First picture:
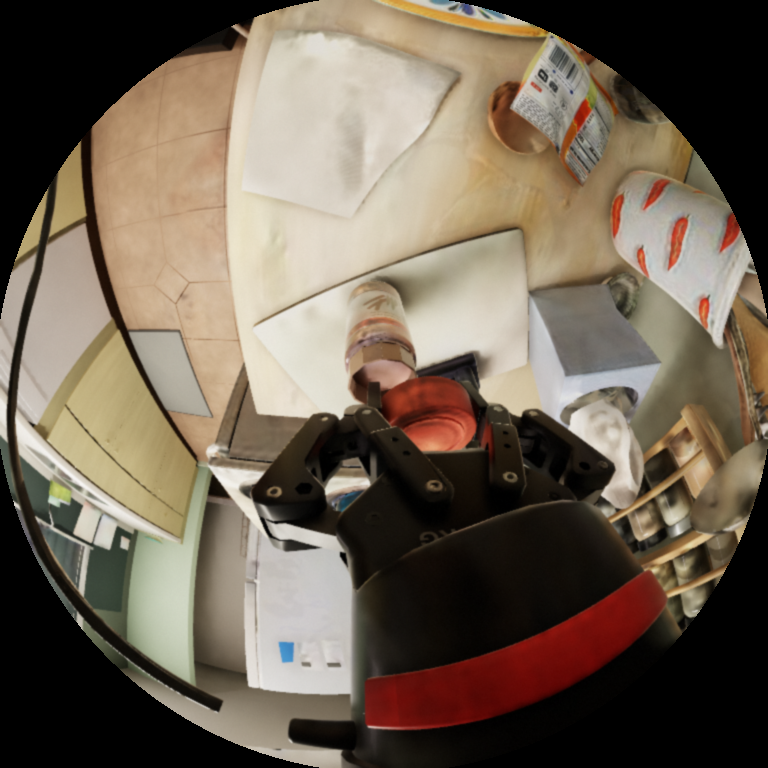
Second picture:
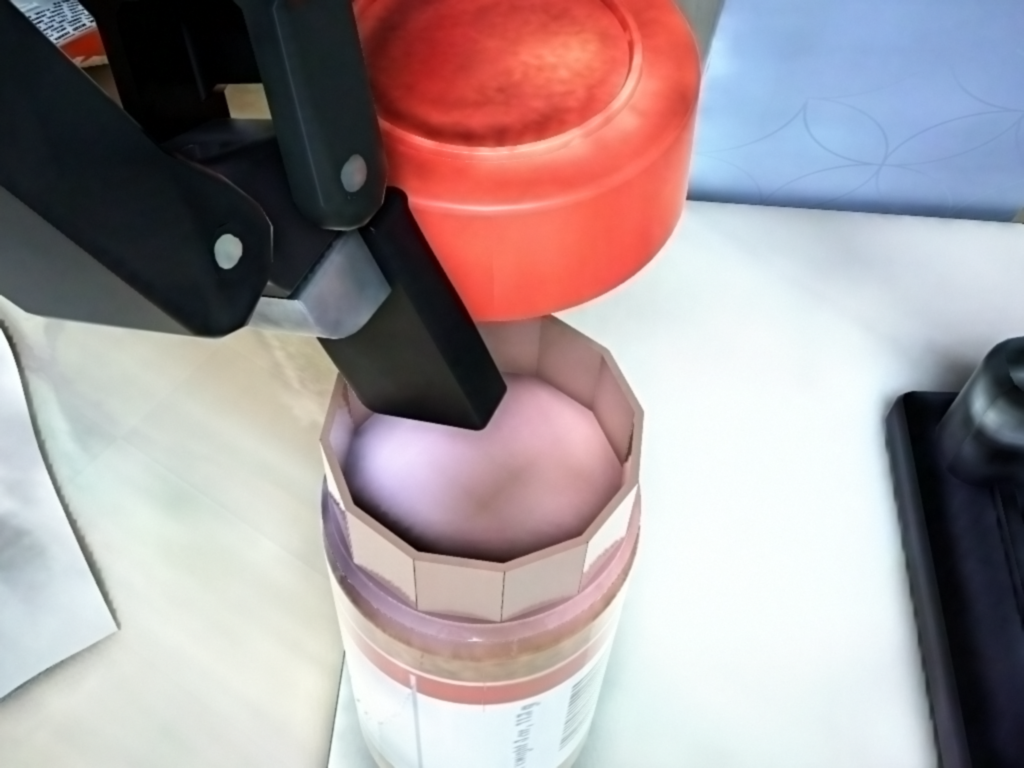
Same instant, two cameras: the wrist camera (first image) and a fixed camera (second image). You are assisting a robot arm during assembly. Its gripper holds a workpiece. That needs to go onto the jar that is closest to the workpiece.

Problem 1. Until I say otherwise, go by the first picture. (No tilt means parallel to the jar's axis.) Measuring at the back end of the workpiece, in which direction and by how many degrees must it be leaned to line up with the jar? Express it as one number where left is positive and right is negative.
-2°
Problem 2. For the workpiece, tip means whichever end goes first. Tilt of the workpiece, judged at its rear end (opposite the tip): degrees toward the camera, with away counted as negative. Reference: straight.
2°
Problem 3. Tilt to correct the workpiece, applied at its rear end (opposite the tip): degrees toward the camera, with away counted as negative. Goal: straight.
-2°
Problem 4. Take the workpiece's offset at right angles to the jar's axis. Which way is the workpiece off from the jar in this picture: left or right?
right
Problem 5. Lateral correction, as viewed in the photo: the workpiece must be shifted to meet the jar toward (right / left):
Left
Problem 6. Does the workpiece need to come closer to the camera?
No.
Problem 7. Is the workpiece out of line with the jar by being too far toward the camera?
Yes
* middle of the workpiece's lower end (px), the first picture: (423, 410)
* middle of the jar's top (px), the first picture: (383, 385)
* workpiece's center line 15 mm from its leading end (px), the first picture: (427, 431)
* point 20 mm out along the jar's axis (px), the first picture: (386, 408)
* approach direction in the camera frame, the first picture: [-0.09, -0.72, 0.69]
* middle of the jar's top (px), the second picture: (484, 425)
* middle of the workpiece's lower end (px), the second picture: (489, 166)
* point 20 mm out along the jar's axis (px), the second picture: (486, 343)
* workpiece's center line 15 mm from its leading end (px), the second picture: (488, 82)
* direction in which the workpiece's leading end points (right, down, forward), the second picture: [0.00, 0.57, 0.82]
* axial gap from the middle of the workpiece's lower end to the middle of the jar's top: 30.8 mm
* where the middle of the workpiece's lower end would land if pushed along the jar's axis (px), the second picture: (485, 307)
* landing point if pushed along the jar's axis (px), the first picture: (415, 373)
